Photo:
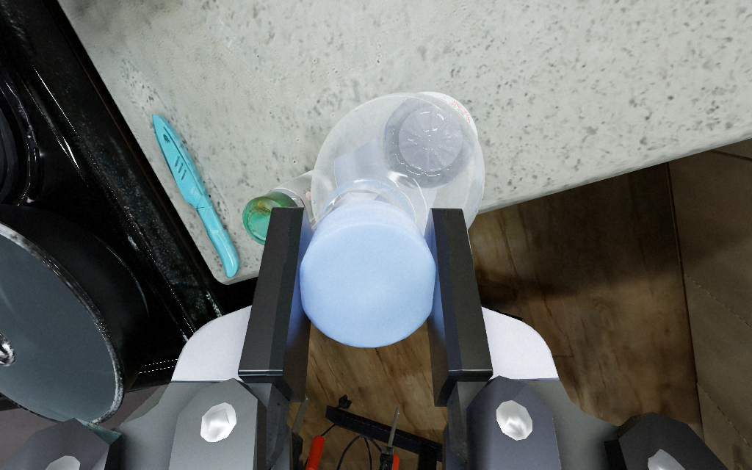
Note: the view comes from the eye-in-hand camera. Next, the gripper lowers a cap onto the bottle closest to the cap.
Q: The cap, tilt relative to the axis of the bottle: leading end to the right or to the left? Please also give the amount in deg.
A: Left, 14°
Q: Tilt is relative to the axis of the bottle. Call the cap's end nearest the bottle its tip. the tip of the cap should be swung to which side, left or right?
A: right
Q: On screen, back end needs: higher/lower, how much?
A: Lower, 5°
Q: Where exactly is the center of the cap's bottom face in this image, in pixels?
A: (368, 257)
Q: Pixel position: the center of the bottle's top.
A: (350, 247)
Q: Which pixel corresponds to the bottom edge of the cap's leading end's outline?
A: (368, 309)
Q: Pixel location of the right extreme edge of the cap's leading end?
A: (426, 257)
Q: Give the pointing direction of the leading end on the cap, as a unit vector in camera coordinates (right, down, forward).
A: [-0.02, -0.29, 0.96]
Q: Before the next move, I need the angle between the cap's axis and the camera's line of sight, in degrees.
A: 21°
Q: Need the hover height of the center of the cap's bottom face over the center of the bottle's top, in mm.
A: 4.9 mm
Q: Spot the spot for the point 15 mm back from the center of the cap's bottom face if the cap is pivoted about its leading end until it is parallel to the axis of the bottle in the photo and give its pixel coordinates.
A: (351, 286)
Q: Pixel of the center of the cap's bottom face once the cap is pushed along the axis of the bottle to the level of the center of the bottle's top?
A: (372, 249)
